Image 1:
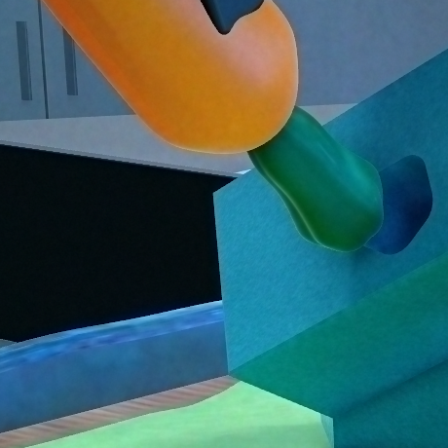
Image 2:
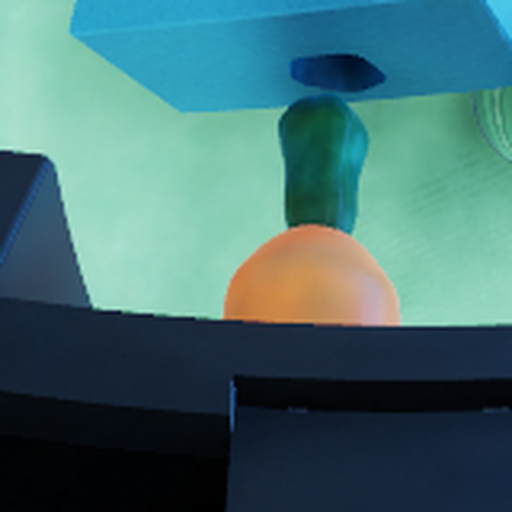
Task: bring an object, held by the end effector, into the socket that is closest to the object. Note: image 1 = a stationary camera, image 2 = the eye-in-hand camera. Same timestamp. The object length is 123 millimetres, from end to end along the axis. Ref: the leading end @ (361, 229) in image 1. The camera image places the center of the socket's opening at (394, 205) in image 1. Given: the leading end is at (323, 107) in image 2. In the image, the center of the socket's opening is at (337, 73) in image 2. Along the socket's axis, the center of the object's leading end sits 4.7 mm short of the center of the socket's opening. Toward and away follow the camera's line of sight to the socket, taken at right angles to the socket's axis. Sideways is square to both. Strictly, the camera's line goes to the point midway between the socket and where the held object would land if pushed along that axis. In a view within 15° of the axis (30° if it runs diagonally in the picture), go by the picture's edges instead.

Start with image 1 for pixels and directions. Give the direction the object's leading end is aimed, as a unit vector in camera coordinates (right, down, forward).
[0.51, 0.58, 0.63]
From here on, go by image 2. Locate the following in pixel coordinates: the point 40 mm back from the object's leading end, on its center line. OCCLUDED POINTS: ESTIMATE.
(313, 287)
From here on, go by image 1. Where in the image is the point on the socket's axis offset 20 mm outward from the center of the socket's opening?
(319, 165)
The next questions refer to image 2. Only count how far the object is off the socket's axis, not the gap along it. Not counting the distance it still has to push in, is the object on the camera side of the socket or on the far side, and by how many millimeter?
On the far side, 6.4 mm.
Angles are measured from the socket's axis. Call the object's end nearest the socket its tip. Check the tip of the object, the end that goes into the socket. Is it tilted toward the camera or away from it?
Away from it
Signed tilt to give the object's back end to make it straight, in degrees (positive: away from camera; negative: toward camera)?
+18°
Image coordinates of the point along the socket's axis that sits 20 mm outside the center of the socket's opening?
(328, 173)
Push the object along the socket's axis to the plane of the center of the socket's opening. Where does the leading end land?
(325, 84)
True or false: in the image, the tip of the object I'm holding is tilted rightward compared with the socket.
False
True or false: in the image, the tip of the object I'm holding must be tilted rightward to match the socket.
True
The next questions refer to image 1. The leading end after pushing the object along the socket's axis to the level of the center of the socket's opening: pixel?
(378, 238)
